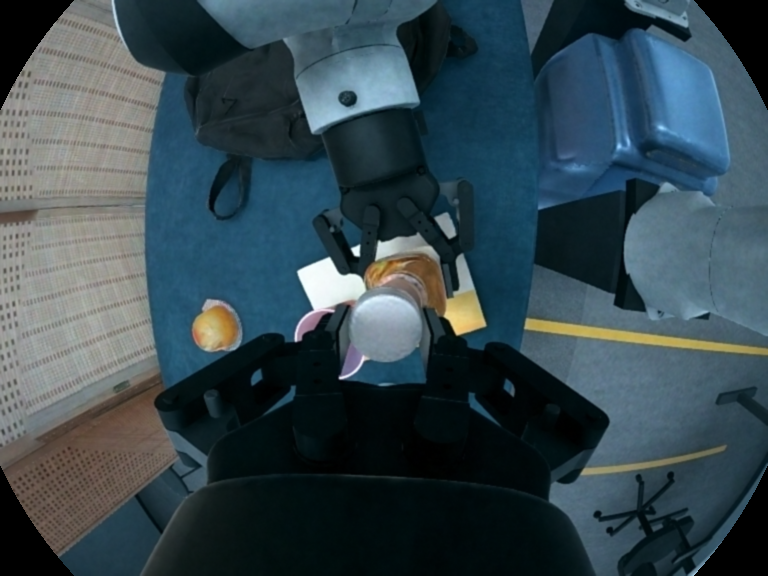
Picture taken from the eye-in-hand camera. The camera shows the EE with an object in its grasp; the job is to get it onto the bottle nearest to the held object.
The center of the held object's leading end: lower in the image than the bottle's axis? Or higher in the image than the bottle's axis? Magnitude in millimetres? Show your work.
Leading end at [385, 318], bottle at [396, 306]
Gap along the axis ≈ 23.0 mm
Pushed straight on, it lands at [393, 308]
Its miss has a component of 2.3 px down in the image
Scale that way ≈ 1.52 px/mm
Offset = 2.3 / 1.52 = 1.5 mm
Answer: 1.5 mm lower
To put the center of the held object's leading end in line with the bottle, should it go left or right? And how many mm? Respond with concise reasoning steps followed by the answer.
Leading end at [385, 318], bottle at [396, 306]
Gap along the axis ≈ 23.0 mm
Pushed straight on, it lands at [393, 308]
Its miss has a component of 3.0 px left
Scale that way ≈ 1.54 px/mm
Offset = 3.0 / 1.54 = 1.9 mm
Answer: 1.9 mm right
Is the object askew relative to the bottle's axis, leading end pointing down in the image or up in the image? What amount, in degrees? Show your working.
Leading end at [385, 318]
10 mm back along its center line: [385, 325]
If it were straight, that would be at [382, 323]
The difference has a component of 1.8 px down in the image
At about 1.78 px/mm, that's 1.8 / 1.78 = 1.0 mm
Its back end leans asin(1.0 / 10) = 6° that way, so its leading end points up in the image
Answer: 6 degrees up
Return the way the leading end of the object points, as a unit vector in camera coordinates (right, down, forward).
[0.02, -0.28, 0.96]
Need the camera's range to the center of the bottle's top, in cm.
18.6 cm
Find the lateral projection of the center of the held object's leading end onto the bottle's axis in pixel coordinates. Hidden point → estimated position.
[389, 315]
